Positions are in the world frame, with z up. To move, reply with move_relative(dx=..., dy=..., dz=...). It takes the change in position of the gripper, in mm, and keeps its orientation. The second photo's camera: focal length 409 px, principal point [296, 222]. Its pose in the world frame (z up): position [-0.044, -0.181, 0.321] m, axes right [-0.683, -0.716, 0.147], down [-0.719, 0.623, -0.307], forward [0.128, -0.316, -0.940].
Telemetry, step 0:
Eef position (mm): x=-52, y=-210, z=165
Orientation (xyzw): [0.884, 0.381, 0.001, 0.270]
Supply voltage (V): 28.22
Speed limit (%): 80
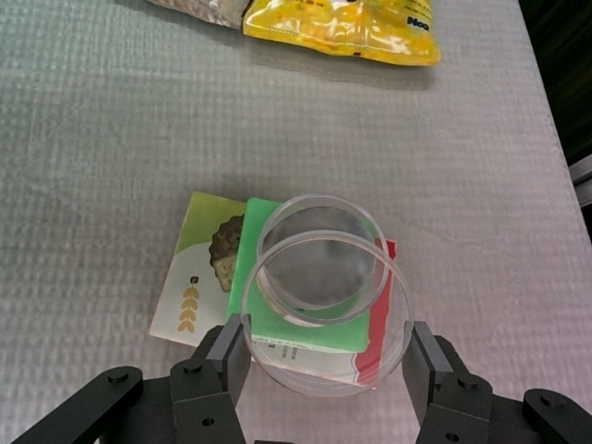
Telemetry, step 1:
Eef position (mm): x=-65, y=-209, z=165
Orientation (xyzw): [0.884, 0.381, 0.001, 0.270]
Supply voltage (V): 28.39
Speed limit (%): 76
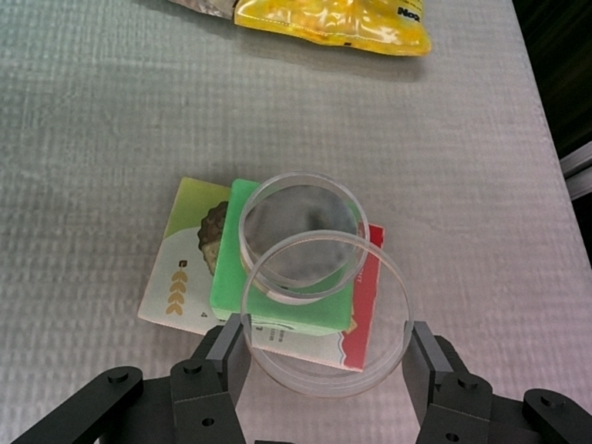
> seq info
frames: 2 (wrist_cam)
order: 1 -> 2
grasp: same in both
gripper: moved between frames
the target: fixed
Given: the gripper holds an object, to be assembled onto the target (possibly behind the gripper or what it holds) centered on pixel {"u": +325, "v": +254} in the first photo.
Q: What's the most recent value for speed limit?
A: 76%
